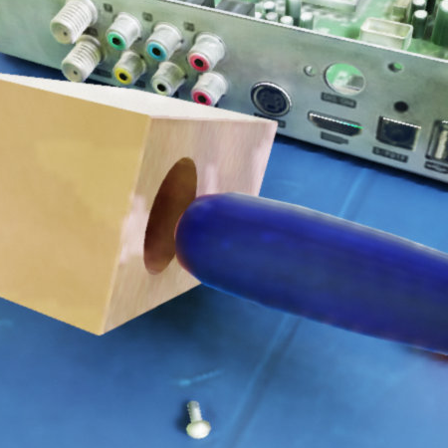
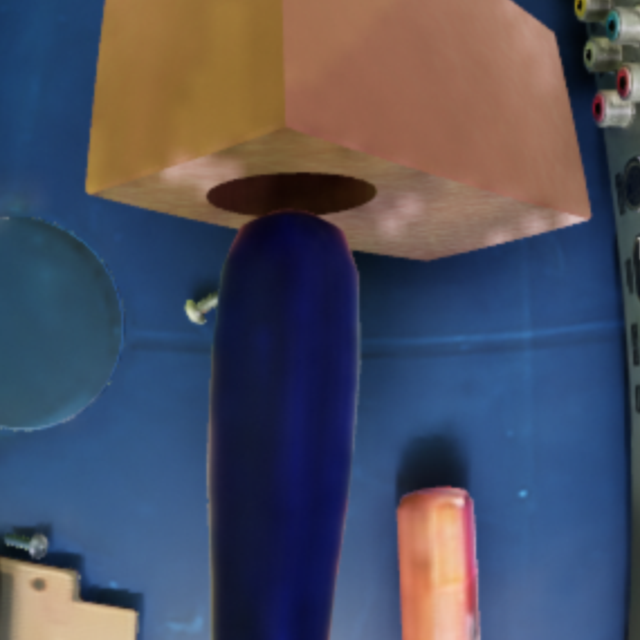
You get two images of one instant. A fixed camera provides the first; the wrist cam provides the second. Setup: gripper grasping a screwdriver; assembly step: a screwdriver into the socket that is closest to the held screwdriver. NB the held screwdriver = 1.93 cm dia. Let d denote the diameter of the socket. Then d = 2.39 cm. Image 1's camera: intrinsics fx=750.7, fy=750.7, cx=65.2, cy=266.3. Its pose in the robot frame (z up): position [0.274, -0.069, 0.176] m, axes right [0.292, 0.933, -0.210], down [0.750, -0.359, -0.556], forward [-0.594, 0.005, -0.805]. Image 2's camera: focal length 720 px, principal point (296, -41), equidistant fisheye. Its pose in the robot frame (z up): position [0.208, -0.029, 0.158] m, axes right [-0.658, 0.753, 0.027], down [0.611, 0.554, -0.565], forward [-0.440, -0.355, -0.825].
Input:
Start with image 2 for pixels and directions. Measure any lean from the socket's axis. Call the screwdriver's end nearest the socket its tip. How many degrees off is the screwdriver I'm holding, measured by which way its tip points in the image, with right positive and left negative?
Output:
4°
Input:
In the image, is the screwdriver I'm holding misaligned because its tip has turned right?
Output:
Yes
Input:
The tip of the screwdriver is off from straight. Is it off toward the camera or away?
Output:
away
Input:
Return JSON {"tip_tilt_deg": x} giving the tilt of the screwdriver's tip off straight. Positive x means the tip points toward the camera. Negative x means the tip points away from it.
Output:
{"tip_tilt_deg": -8}
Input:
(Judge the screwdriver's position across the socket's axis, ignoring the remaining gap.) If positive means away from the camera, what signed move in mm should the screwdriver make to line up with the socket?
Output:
-2.8 mm
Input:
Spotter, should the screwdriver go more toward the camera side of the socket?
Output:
Yes
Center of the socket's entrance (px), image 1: (171, 216)
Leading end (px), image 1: (184, 228)
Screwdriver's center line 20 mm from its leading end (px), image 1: (278, 256)
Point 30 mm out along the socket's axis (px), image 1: (324, 263)
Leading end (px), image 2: (292, 218)
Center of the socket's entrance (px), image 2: (291, 197)
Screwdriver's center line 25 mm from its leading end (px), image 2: (283, 389)
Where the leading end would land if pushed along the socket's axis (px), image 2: (292, 202)
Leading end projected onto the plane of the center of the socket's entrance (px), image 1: (173, 224)
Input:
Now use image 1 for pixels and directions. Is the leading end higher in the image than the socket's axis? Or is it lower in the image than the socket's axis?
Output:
Lower
